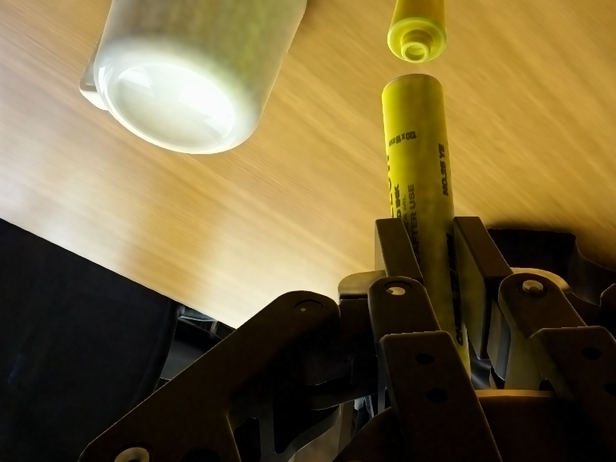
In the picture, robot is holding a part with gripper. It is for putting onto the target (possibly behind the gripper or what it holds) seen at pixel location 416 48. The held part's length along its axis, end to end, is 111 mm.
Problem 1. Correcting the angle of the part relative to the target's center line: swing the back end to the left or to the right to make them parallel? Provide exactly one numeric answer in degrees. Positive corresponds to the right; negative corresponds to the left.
-9

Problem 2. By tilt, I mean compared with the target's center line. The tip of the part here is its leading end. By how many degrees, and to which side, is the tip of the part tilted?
9° to the left

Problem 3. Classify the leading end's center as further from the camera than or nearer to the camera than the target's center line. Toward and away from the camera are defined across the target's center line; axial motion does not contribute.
Further

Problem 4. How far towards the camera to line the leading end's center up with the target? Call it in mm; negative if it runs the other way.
1.9

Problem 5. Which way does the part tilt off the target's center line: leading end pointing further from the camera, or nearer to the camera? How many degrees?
Nearer, 11°

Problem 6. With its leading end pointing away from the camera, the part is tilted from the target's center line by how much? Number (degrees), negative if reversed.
-11
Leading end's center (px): [411, 89]
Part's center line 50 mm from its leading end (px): [425, 245]
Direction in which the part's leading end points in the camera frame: [-0.02, -0.94, 0.35]
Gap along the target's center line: 15.3 mm
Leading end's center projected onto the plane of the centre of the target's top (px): [415, 53]
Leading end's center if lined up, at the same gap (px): [412, 84]
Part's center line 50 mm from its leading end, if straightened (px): [397, 229]
